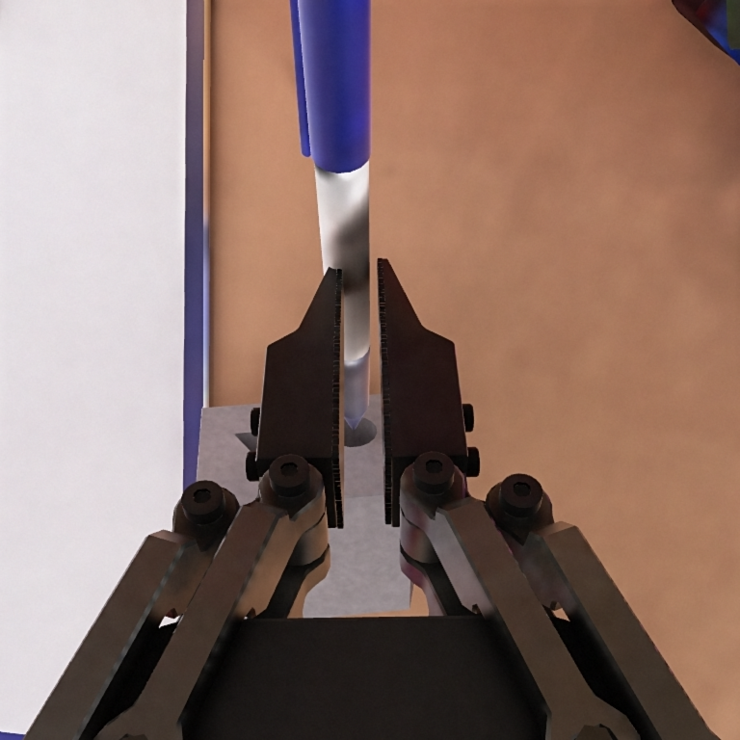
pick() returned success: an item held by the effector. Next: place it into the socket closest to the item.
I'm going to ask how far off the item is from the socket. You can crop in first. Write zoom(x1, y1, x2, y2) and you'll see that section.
zoom(310, 310, 480, 480)
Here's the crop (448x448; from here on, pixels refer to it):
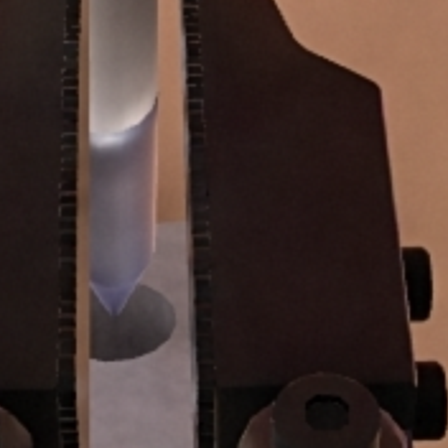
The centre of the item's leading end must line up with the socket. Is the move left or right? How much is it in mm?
Left, 0.3 mm
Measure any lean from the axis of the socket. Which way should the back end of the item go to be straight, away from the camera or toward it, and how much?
Away from the camera, 26 degrees.
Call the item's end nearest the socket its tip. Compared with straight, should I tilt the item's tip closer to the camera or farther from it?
Closer to the camera.
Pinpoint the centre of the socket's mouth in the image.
(112, 320)
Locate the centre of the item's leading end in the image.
(114, 309)
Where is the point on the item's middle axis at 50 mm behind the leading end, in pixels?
(103, 73)
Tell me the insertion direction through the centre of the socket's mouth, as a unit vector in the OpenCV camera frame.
[0.01, 0.82, 0.57]
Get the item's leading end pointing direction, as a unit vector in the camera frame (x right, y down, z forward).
[0.00, 0.49, 0.87]
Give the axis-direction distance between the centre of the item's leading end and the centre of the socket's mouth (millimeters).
1.5 mm
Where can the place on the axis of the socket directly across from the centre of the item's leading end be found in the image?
(112, 309)
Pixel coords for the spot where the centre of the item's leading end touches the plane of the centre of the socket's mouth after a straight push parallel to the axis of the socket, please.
(114, 320)
